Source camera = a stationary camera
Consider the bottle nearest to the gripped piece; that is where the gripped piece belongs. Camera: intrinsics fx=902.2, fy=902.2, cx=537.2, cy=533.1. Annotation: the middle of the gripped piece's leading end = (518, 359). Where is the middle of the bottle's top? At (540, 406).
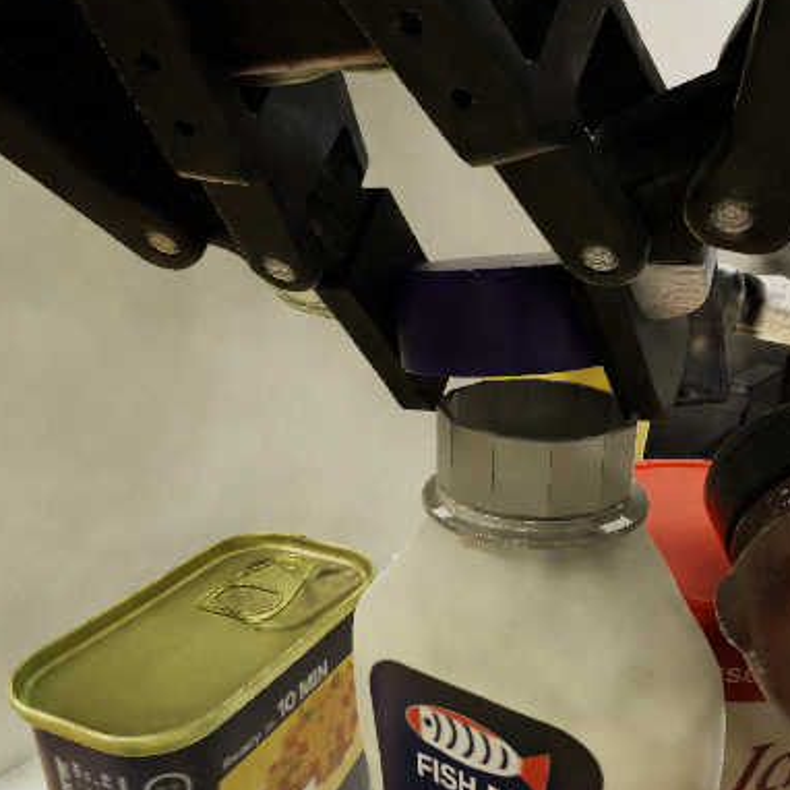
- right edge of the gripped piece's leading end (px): (633, 353)
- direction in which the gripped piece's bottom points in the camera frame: [0.05, 0.94, 0.34]
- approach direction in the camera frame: [-0.05, 0.90, 0.44]
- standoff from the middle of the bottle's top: 6 mm
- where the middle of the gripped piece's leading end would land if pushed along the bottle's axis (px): (516, 392)
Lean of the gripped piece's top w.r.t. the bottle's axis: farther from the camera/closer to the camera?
farther
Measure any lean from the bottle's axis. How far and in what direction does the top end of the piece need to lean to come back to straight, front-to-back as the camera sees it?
5.7° toward the camera
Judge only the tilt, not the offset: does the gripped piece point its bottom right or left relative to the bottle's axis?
right
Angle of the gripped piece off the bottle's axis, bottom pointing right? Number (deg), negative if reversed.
5.8
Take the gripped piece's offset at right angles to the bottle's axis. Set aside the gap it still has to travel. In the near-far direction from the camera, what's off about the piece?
It's too far from the camera.
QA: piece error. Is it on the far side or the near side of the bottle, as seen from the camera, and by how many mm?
Far side, 7 mm
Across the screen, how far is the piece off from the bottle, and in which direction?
4 mm to the left
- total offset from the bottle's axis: 8 mm
